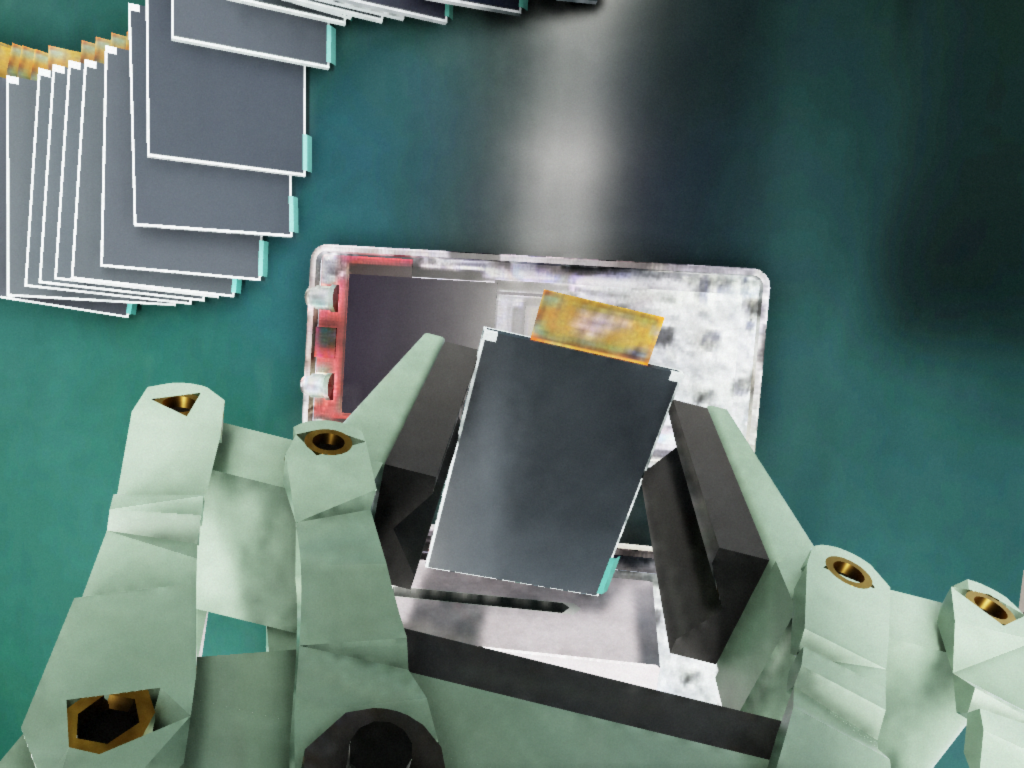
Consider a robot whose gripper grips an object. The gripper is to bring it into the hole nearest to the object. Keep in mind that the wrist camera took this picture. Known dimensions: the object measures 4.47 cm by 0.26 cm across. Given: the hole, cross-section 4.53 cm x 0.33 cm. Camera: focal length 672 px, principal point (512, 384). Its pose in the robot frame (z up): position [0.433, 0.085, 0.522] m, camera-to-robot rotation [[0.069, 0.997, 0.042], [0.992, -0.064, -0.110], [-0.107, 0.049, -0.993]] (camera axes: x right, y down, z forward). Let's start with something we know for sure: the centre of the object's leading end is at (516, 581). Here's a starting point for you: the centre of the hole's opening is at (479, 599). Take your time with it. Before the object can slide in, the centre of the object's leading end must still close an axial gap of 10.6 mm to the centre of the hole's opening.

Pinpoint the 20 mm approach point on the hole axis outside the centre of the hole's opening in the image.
(478, 538)

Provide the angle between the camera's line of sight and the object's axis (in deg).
51

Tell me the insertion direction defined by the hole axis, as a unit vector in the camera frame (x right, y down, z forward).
[-0.01, 0.88, 0.48]

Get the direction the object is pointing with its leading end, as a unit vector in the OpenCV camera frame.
[-0.23, 0.89, 0.39]

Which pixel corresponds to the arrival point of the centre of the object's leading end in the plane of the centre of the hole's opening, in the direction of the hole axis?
(516, 613)

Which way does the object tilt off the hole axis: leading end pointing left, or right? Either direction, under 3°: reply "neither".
left

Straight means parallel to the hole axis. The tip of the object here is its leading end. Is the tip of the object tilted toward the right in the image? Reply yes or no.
no

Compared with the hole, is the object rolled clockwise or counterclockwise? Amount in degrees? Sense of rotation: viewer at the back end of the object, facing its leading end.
9° counterclockwise

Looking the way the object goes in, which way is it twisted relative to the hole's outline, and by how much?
Counterclockwise, 9°

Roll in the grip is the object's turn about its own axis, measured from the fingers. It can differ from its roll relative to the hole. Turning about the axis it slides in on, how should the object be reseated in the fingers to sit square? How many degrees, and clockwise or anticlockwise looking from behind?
7 degrees clockwise

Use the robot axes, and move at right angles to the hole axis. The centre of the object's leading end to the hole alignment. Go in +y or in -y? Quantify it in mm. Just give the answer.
9.5 mm -y

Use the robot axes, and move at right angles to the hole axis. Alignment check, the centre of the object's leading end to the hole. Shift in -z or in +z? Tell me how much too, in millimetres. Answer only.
2.9 mm -z

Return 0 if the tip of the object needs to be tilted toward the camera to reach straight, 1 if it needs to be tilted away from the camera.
1

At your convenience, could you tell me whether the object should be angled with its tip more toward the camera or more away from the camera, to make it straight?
Away

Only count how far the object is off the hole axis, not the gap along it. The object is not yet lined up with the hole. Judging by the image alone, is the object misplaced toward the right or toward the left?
Toward the right

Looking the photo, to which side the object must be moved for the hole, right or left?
Left

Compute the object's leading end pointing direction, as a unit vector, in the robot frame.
[0.89, -0.33, -0.32]

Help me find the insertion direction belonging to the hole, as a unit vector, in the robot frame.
[0.89, -0.12, -0.43]

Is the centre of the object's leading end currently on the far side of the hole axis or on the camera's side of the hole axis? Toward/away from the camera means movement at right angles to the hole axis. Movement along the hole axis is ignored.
camera's side

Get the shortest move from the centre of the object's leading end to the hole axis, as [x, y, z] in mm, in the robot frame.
[-2.7, -9.5, -2.9]
